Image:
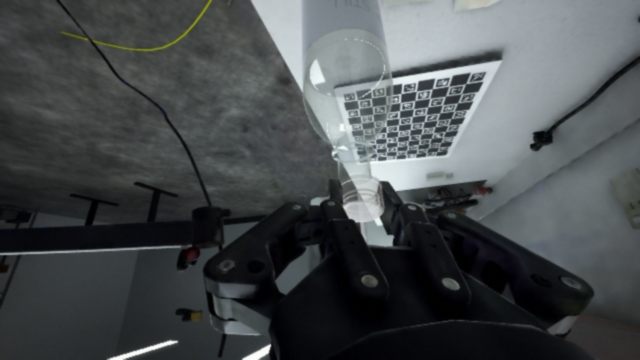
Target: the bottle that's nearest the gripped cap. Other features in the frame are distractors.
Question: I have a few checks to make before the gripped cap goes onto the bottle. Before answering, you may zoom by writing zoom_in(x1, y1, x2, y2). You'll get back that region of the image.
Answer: zoom_in(300, 110, 400, 210)
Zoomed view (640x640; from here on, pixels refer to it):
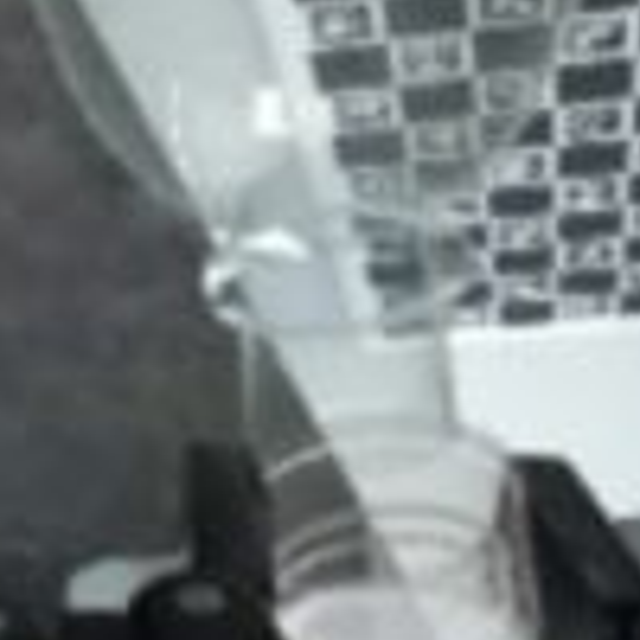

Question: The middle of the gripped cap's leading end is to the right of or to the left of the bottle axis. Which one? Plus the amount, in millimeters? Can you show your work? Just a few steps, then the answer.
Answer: Leading end at [377, 498], bottle at [338, 293]
Gap along the axis ≈ 25.2 mm
Pushed straight on, it lands at [357, 290]
Its miss has a component of 18.3 px to the right
Scale that way ≈ 8.8 px/mm
Offset = 18.3 / 8.8 = 2.1 mm
Final answer: right, 2.1 mm

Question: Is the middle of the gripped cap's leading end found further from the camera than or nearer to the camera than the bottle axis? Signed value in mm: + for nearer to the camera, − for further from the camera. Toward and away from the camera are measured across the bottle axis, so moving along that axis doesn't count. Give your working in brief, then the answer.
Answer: Leading end at [377, 498], bottle at [338, 293]
Gap along the axis ≈ 25.2 mm
Pushed straight on, it lands at [357, 290]
Its miss has a component of 0.9 px nearer to the camera
Scale that way ≈ 3.82 px/mm
Offset = 0.9 / 3.82 = 0.2 mm
Final answer: 0.2

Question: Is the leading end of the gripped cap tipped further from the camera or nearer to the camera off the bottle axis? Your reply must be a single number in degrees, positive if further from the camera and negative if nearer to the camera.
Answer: 17

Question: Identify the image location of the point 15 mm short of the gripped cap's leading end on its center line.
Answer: [386, 617]

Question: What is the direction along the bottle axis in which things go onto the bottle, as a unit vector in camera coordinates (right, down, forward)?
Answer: [-0.04, -0.93, 0.35]

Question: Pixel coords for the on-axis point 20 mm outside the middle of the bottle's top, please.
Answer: [354, 455]

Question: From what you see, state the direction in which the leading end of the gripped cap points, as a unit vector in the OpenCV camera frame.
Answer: [0.03, -0.80, 0.60]
